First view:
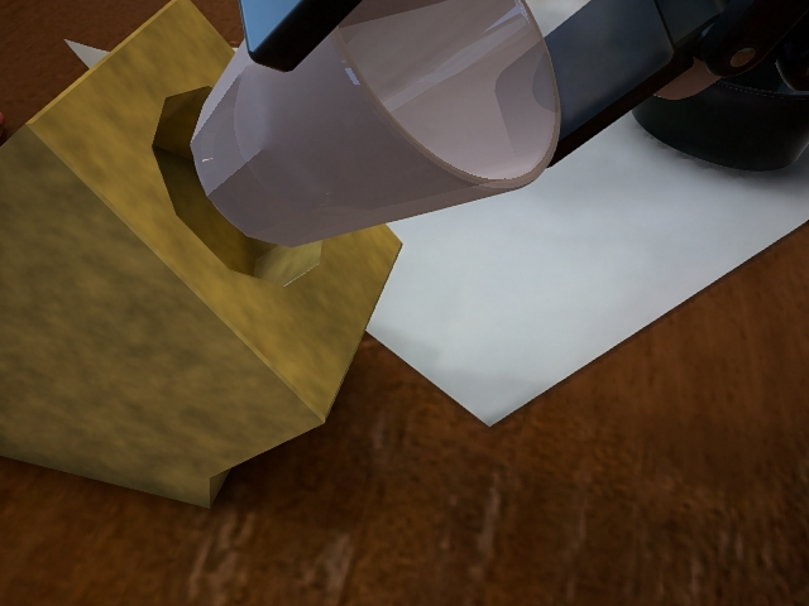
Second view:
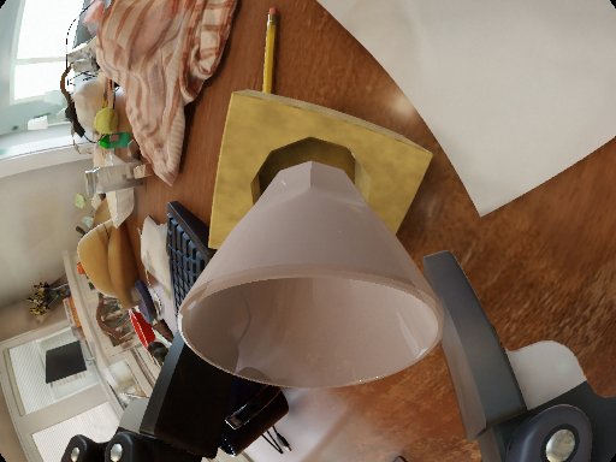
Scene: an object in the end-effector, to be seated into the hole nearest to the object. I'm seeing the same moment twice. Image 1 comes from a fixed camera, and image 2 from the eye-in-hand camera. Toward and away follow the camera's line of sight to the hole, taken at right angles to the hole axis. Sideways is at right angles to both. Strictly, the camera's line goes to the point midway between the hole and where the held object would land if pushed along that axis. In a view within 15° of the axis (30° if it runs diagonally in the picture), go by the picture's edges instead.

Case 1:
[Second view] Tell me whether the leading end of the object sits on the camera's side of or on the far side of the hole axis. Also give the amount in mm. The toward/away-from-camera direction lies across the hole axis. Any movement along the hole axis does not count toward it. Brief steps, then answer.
The second view: leading end at (312, 203), hole at (311, 197)
The first view: leading end at (262, 170), hole at (245, 184)
Let g be the gap along the axis, d the offset away from the second view's camera, and s the offset to the right in the second view
s ≈ -0.2 mm
In the second view it looks 2.2 mm out along the axis: 0.43 g + 0.9 d = 2.2
In the first view it looks 4.5 mm out along the axis: 0.8 g - 0.47 d + 0.37 s = 4.5
Solving: g = 5.6 mm, d = -0.2 mm
Final answer: 0.2 mm to the camera's side

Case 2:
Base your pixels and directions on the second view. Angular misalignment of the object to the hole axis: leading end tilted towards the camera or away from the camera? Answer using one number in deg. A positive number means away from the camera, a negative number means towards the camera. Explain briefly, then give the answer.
Leading end at (312, 203)
50 mm back along its center line: (311, 327)
If it were straight, that would be at (331, 308)
The difference has a component of 17.5 px away from the camera
At about 2.73 px/mm, that's 17.5 / 2.73 = 6.4 mm
Its back end leans asin(6.4 / 50) = 7° that way, so its leading end points towards the camera
Final answer: -7

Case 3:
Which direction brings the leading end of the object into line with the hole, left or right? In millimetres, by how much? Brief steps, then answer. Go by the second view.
Leading end at (312, 203), hole at (311, 197)
Gap along the axis ≈ 5.6 mm
Pushed straight in, it lands at (311, 197)
Its miss has a component of 0.5 px left
Scale that way ≈ 2.58 px/mm
Offset = 0.5 / 2.58 = 0.2 mm
Final answer: 0.2 mm right
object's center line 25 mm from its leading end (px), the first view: (335, 117)
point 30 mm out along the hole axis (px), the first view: (344, 113)
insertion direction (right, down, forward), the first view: [-0.74, 0.40, 0.54]
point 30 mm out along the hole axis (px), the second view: (320, 241)
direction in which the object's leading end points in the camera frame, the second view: [0.01, -0.65, 0.76]
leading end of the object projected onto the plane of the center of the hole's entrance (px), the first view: (244, 182)
